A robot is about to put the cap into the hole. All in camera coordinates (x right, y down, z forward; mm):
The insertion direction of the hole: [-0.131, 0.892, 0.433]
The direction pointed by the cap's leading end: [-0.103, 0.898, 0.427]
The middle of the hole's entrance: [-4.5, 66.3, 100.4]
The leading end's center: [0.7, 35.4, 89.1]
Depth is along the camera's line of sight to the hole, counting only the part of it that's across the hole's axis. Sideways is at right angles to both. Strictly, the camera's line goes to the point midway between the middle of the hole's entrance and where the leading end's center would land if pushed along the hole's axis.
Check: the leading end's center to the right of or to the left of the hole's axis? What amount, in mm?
right, 0.4 mm

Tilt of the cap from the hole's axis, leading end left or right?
right

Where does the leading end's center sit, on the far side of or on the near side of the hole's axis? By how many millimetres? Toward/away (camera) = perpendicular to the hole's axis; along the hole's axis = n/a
far side, 3.4 mm
